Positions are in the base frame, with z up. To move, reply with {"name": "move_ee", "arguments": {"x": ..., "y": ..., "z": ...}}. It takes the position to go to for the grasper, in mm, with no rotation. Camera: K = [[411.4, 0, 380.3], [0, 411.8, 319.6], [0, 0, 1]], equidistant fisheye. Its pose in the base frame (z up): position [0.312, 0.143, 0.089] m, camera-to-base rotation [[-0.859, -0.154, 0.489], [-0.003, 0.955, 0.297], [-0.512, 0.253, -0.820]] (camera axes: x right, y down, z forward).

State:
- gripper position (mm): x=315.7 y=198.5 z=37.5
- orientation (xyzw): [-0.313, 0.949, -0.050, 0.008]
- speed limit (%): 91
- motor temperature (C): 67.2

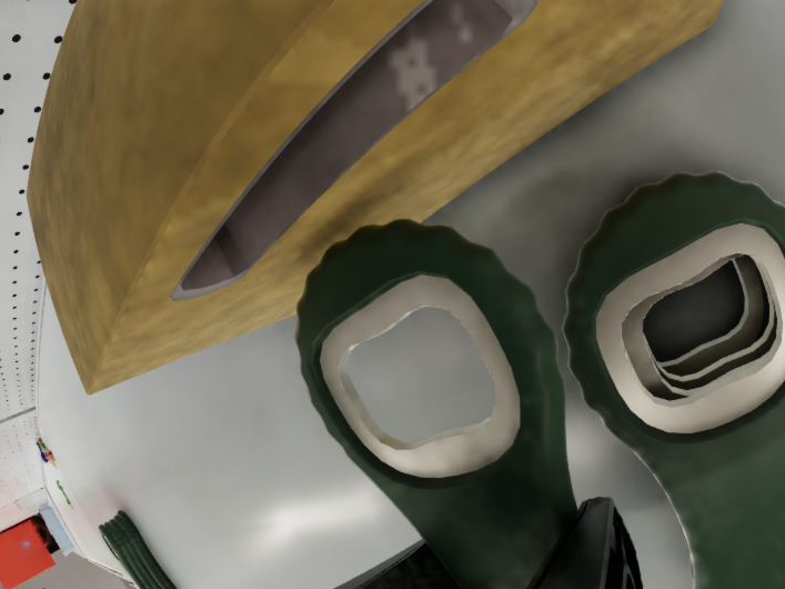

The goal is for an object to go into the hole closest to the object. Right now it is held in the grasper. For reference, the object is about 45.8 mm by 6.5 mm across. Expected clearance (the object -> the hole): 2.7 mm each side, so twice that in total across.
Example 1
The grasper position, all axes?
x=315.7 y=198.5 z=37.5

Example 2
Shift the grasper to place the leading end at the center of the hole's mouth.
{"name": "move_ee", "arguments": {"x": 305.7, "y": 187.9, "z": 54.2}}
